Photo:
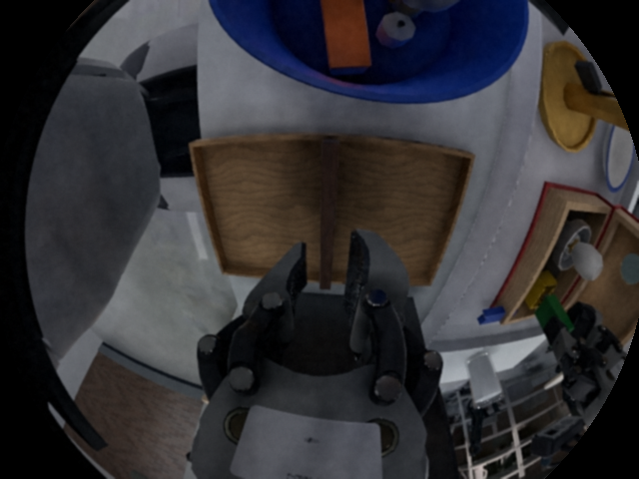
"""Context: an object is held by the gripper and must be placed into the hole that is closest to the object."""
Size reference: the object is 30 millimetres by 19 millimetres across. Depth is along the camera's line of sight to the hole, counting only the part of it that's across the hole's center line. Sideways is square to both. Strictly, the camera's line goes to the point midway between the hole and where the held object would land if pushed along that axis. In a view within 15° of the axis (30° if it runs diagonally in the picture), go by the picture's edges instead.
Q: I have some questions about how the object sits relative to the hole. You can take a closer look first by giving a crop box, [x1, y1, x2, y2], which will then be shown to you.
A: [490, 240, 590, 340]
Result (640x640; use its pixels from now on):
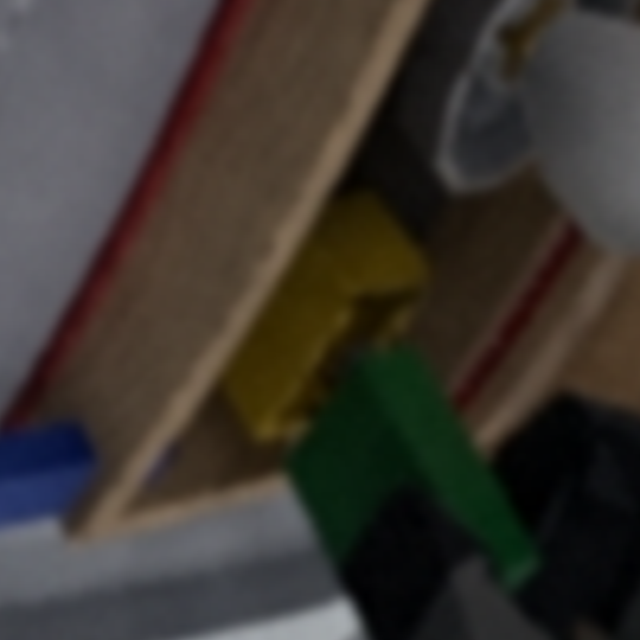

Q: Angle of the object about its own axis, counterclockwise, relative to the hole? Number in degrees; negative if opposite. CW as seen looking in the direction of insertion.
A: -0.2

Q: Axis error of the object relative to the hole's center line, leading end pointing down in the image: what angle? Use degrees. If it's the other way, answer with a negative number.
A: -1.1

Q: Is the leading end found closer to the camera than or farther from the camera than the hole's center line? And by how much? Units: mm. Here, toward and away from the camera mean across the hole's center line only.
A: Can't tell exactly from this view: probably between 14 mm closer and 1 mm farther. I'd look again from closer, or from another side.

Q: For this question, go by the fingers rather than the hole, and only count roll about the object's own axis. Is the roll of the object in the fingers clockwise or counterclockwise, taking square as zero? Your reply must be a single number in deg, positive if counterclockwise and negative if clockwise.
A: -0.1

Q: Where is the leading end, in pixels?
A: [335, 374]

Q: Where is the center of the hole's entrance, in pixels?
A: [347, 360]

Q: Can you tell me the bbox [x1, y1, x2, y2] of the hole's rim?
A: [269, 287, 422, 431]

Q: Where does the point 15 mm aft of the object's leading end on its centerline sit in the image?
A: [371, 436]

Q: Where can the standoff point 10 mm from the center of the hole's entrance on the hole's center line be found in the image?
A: [372, 401]

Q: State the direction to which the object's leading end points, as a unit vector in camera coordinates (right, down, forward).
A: [0.10, -0.58, 0.81]

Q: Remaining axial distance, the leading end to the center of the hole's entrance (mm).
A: 1 mm

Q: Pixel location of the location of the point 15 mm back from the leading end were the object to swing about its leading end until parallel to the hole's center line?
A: [373, 435]

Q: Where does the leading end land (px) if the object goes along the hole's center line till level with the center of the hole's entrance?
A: [333, 370]
